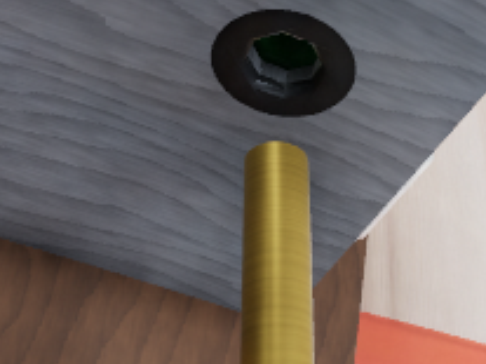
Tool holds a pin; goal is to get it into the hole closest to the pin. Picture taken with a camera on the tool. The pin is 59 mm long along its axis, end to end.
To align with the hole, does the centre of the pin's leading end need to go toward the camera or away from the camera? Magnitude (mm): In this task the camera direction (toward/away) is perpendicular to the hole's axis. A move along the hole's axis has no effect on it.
Toward, 8.2 mm
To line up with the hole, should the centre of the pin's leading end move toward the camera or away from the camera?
Toward
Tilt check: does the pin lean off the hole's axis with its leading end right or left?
Left
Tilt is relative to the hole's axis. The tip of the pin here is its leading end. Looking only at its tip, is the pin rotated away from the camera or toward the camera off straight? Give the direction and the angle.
Toward the camera, 2.2°
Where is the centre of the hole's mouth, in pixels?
(283, 65)
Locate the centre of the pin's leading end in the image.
(276, 158)
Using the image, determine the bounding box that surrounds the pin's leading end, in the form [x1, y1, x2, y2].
[244, 138, 308, 177]
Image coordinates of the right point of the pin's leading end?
(307, 161)
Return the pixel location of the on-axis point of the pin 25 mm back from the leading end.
(277, 337)
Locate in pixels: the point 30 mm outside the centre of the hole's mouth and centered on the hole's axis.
(239, 257)
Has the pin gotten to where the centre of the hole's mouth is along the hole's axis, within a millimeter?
No
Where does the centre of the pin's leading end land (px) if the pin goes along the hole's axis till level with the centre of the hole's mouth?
(285, 112)
